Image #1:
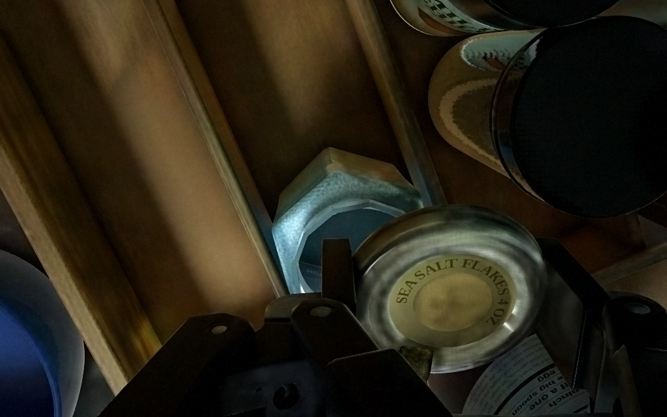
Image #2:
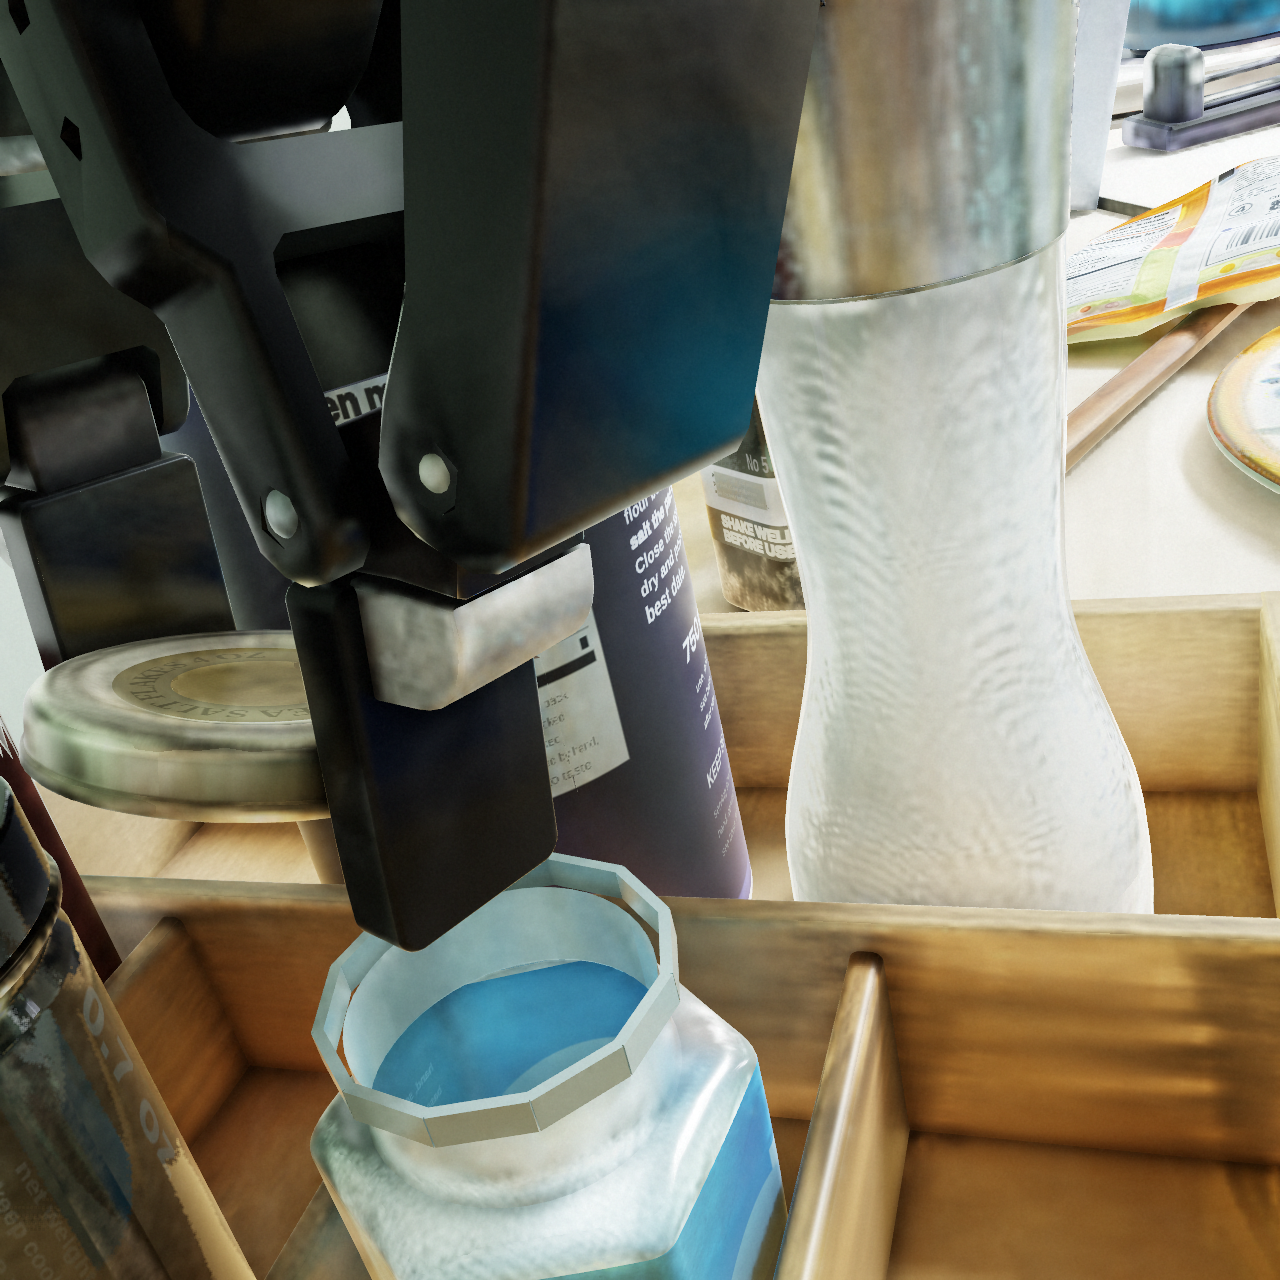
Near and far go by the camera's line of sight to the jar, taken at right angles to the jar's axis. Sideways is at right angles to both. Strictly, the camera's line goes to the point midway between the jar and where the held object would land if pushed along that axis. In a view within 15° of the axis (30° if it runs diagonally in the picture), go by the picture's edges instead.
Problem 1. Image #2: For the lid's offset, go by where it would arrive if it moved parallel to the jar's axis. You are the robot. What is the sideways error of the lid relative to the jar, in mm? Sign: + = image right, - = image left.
-14.0 mm
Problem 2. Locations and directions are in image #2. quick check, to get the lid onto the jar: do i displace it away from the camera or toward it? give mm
toward the camera, 10.7 mm
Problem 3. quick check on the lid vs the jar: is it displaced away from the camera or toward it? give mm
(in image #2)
away from the camera, 10.7 mm
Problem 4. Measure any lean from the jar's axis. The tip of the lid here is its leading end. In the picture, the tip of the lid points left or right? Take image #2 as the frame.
left
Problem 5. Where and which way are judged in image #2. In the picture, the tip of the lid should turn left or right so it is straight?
right
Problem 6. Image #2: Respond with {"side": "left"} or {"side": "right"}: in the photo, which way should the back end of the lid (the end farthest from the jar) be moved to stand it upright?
{"side": "left"}
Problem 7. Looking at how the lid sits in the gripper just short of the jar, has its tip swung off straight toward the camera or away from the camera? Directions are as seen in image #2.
Its tip has swung 9.3° toward the camera.
